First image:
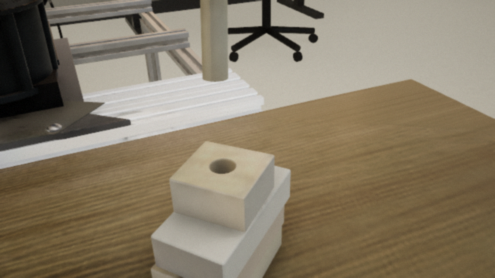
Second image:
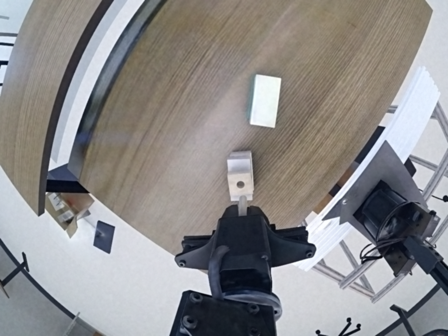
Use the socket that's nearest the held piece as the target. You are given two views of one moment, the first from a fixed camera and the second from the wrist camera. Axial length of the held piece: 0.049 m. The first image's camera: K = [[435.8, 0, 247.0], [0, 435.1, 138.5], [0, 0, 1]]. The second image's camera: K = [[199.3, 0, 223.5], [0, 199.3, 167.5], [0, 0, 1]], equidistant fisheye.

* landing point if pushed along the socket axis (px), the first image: (220, 158)
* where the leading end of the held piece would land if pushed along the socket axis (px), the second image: (243, 187)
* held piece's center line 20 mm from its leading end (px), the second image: (243, 209)

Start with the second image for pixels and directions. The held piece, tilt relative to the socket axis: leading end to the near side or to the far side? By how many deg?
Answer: 7.1° to the near side

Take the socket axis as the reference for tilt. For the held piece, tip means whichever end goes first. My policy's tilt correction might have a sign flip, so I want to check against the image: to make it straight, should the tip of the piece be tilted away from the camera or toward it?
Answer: The tip should be tilted away from the camera.

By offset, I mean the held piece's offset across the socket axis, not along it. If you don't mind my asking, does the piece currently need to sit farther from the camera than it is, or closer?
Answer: closer

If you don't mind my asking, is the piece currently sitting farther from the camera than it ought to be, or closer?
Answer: farther
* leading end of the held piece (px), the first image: (215, 78)
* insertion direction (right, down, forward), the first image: [0.02, 0.87, 0.50]
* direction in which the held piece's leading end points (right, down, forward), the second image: [0.06, -0.41, 0.91]
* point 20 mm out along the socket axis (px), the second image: (240, 191)
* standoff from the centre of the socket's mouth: 33 mm
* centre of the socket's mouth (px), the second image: (240, 184)
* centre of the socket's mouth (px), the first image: (222, 165)
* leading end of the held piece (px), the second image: (243, 198)
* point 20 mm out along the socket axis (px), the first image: (219, 117)
